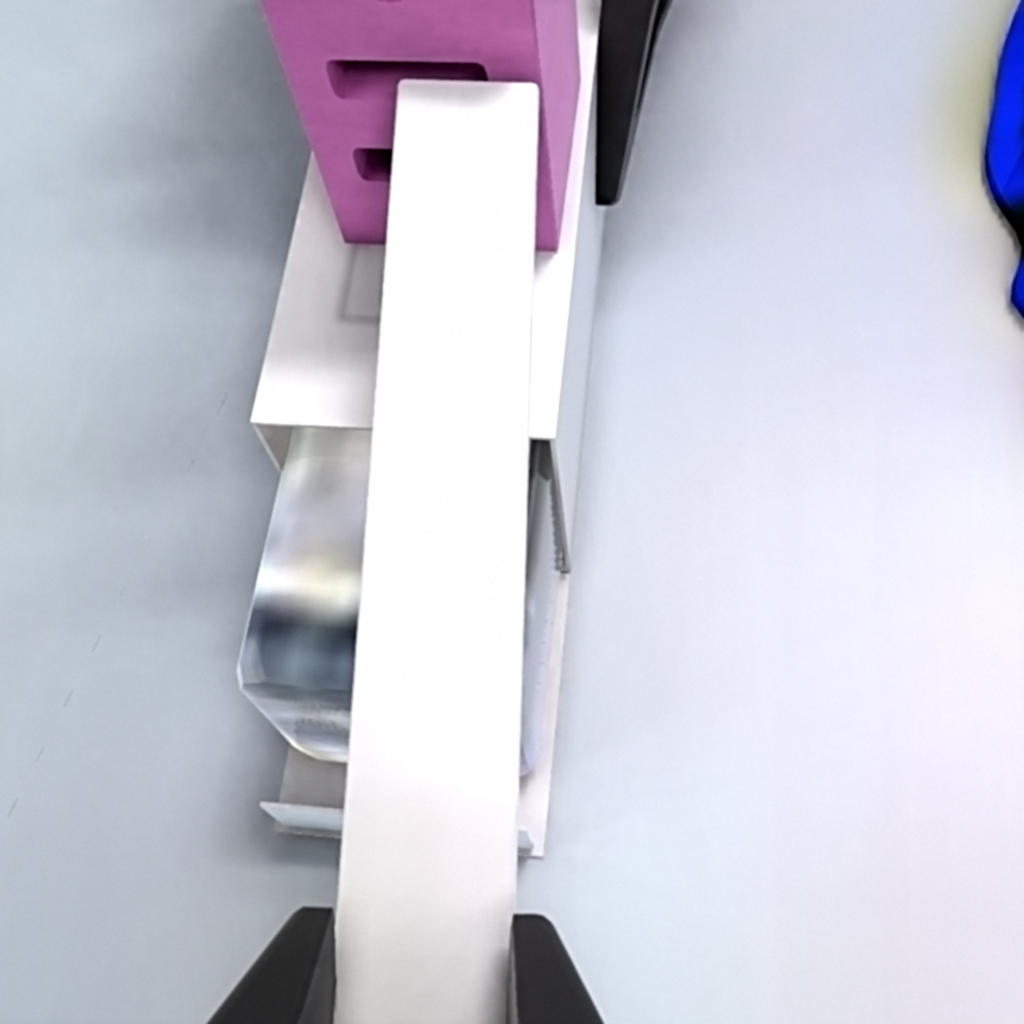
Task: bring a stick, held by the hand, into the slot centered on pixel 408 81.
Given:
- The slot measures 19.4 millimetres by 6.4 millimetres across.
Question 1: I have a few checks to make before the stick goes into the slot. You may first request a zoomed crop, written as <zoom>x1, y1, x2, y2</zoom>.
<zoom>220, 0, 850, 630</zoom>
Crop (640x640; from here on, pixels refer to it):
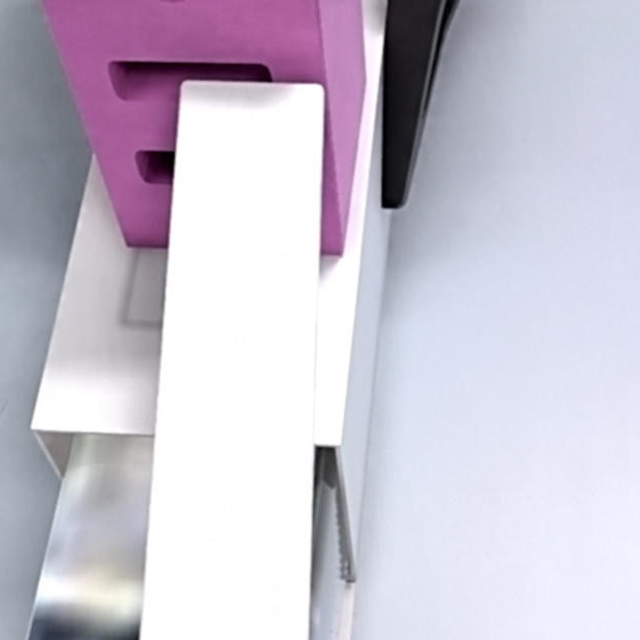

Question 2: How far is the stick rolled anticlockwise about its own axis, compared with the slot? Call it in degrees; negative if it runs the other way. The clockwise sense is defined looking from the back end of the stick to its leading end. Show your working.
Across its leading end, its midline runs from (181, 87) to (324, 91)
Matched to the slot, that would run from (182, 92) to (323, 86)
So it's rolled about 6° clockwise
Answer: -6

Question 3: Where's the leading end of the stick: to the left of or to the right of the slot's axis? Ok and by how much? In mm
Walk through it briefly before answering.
Leading end at (252, 89), slot at (191, 82)
Gap along the axis ≈ 3.7 mm
Pushed straight in, it lands at (257, 64)
Its miss has a component of 61.6 px to the right
Scale that way ≈ 8.75 px/mm
Offset = 61.6 / 8.75 = 7.0 mm
Answer: Right, 7.0 mm

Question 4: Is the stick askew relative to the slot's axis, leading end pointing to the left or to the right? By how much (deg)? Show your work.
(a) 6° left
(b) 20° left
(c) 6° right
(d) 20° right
Leading end at (252, 89)
50 mm back along its center line: (231, 507)
If it were straight, that would be at (180, 484)
The difference has a component of 56.1 px to the right
At about 10.28 px/mm, that's 56.1 / 10.28 = 5.5 mm
Its back end leans asin(5.5 / 50) = 6° that way, so its leading end points to the left
Answer: a

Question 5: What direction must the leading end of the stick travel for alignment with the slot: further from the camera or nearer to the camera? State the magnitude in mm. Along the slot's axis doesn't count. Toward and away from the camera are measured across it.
Further, 5.2 mm

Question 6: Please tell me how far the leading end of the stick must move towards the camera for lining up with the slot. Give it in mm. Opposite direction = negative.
-5.2

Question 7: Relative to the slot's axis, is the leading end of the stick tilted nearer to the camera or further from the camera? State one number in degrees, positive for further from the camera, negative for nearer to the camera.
-4
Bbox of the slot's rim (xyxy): [104, 60, 275, 104]
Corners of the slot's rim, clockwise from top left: (104, 60), (269, 63), (275, 104), (117, 100)
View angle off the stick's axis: 52°
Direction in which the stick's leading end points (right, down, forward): [0.03, -0.94, 0.33]
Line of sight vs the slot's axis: 47°
